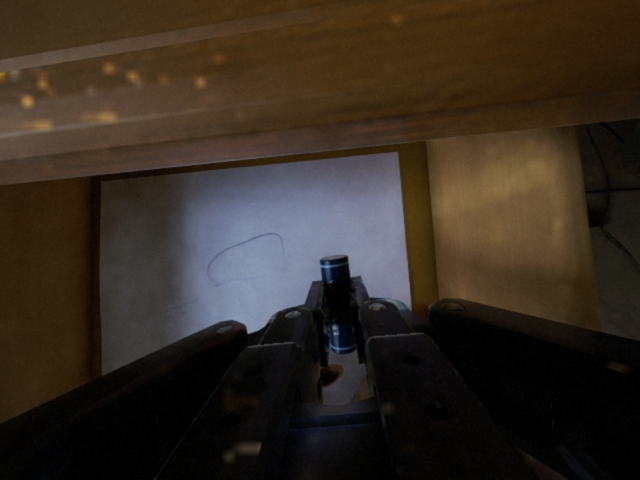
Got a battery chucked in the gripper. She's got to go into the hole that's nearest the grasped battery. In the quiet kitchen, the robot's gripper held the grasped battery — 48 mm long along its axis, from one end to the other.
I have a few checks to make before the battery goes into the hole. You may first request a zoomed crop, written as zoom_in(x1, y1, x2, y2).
zoom_in(260, 250, 430, 420)
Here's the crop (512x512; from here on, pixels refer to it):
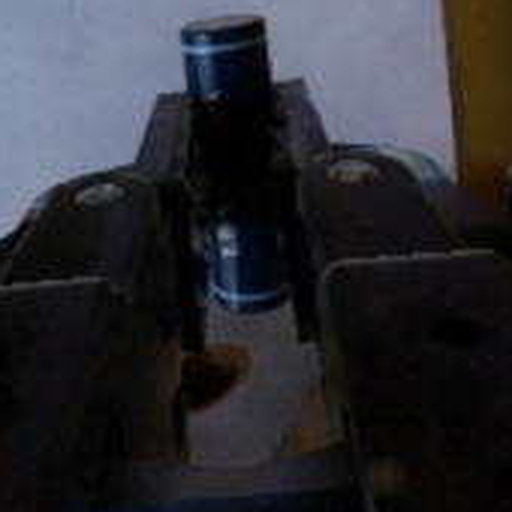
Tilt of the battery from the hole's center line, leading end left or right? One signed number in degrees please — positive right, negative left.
-11
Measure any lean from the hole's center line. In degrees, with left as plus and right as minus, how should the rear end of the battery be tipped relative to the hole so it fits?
+11°
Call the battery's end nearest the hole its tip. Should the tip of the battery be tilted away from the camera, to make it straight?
No
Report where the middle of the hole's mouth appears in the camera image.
(195, 378)
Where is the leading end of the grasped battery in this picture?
(253, 295)
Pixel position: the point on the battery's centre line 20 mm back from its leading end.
(239, 183)
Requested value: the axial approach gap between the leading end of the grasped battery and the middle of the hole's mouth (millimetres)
9.2 mm
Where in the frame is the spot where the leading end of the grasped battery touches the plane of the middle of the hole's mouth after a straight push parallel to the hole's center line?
(273, 348)
